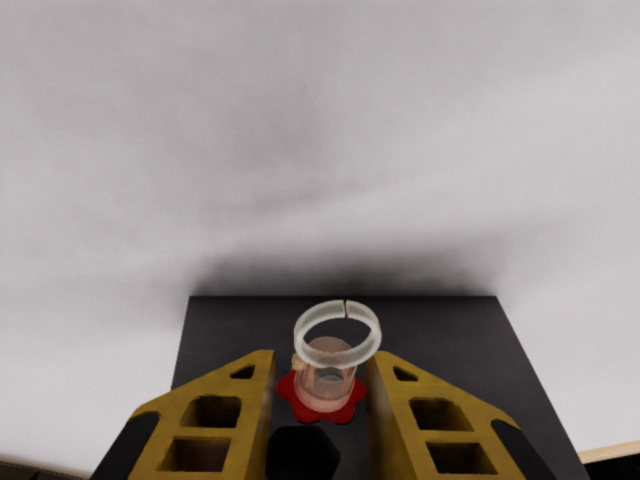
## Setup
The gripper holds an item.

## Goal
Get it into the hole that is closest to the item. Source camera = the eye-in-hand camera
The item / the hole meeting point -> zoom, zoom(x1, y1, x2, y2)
zoom(200, 210, 470, 480)
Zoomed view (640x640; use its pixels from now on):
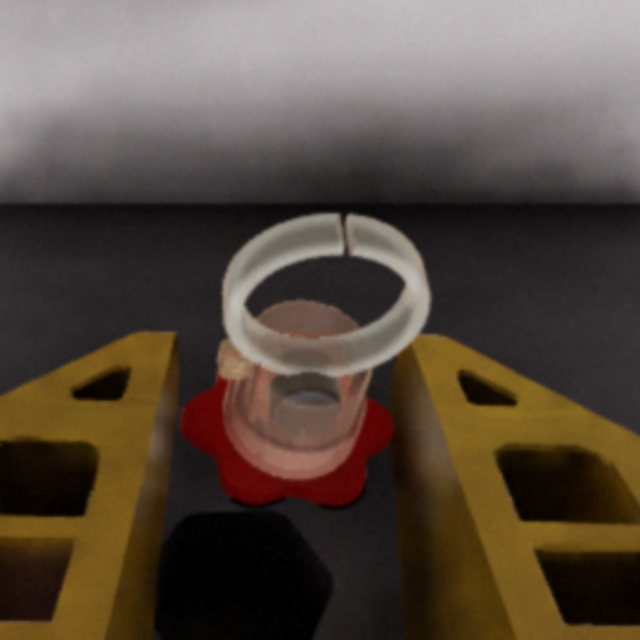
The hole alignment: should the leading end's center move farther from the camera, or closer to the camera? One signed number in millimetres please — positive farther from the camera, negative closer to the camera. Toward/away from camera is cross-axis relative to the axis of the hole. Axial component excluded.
-6.7
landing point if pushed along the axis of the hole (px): (266, 540)
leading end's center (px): (285, 434)
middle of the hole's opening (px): (236, 587)
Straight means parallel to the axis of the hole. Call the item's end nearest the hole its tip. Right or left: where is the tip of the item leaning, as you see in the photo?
left
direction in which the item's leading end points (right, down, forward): [-0.17, 0.79, 0.58]
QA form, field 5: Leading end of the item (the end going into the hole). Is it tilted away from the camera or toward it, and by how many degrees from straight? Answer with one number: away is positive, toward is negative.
-5.3°
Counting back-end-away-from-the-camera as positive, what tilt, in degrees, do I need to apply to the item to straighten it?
-5.3 degrees
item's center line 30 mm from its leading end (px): (338, 257)
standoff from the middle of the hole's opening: 27.6 mm
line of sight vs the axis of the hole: 21.7 deg
